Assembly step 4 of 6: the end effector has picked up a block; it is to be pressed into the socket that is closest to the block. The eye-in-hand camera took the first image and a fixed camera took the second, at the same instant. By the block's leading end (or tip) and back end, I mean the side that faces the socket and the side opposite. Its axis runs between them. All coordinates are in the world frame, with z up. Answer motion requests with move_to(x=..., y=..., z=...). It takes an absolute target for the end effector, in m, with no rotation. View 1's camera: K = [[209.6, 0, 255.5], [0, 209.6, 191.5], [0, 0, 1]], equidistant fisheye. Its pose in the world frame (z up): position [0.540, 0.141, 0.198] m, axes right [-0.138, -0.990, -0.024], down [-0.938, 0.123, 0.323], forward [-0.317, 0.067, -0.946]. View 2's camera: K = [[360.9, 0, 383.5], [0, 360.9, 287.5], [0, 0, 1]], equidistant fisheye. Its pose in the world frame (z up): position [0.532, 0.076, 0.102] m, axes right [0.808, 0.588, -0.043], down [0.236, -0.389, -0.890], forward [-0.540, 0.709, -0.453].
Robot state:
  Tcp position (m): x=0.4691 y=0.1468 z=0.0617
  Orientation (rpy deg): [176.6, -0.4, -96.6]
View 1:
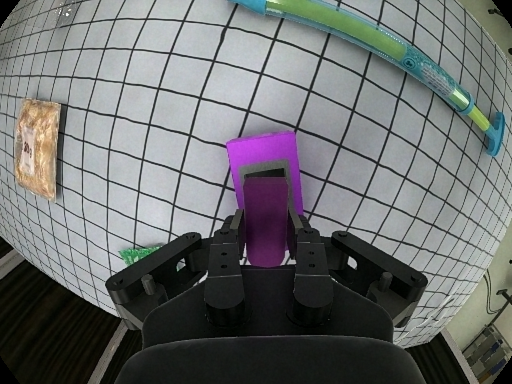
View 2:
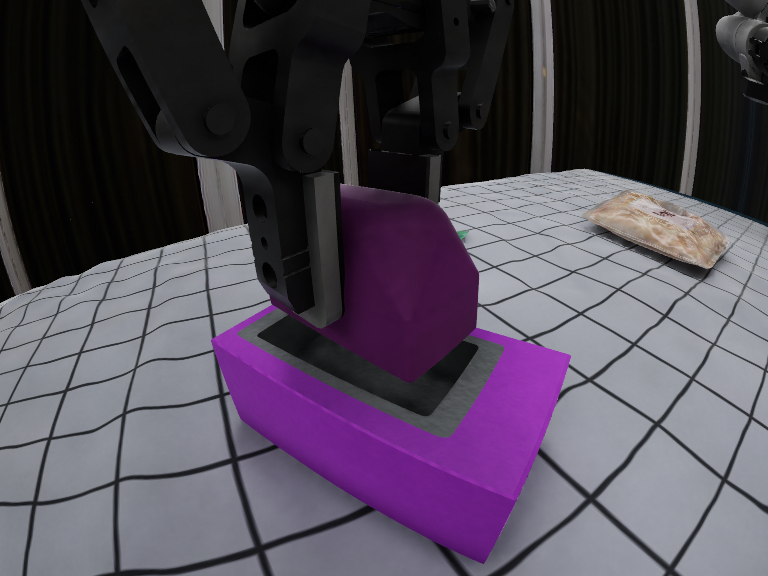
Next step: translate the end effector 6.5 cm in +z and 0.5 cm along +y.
move_to(x=0.4691, y=0.1518, z=0.1267)
